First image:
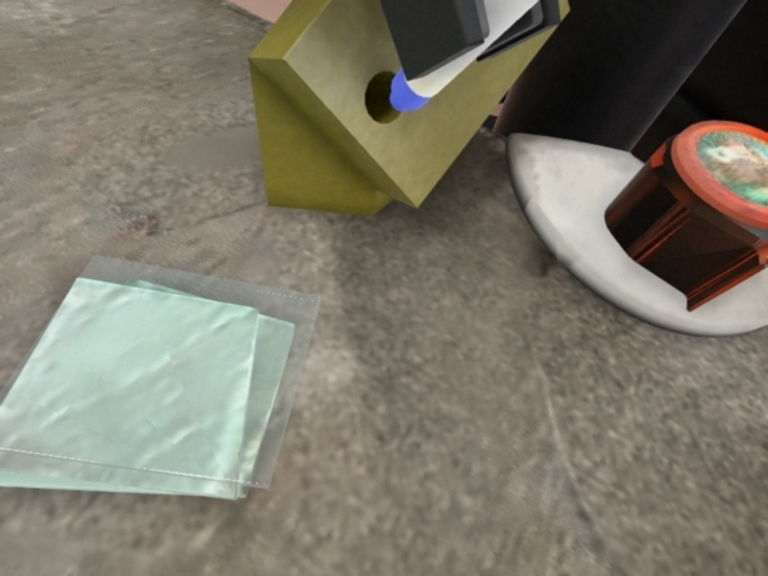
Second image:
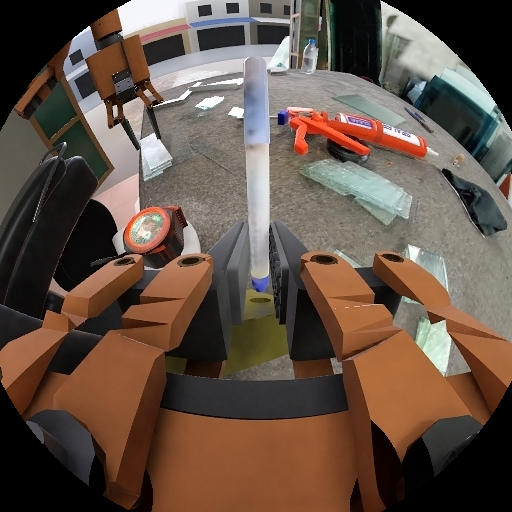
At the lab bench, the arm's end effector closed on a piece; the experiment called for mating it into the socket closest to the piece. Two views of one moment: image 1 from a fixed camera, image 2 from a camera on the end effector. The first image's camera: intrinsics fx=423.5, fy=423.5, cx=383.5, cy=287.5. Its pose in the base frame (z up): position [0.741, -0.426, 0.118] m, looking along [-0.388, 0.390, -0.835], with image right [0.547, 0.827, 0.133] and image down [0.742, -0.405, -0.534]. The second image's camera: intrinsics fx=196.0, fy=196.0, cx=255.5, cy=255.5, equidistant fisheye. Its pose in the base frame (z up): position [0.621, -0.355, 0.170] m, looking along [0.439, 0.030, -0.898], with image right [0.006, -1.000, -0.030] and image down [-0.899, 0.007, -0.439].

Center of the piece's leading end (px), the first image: (400, 100)
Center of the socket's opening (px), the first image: (385, 98)
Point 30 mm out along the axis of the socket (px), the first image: (453, 108)
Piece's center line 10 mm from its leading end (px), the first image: (416, 82)
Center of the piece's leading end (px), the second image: (260, 289)
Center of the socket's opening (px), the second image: (260, 300)
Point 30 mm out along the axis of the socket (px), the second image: (260, 254)
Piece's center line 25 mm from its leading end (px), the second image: (259, 256)
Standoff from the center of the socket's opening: 7.4 mm
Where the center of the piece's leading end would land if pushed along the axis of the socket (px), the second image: (260, 300)
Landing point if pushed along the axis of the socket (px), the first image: (385, 97)
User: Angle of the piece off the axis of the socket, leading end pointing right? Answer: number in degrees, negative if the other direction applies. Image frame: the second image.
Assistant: 0
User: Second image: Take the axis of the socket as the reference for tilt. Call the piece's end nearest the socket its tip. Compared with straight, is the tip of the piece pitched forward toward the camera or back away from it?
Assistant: The tip is pitched back away from the camera.
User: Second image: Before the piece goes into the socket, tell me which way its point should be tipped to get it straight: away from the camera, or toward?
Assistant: Toward
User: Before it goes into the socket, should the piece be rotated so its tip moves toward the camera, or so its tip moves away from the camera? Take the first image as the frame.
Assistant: It should be rotated so its tip moves toward the camera.
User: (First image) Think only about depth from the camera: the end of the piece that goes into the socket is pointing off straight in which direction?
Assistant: Away from the camera
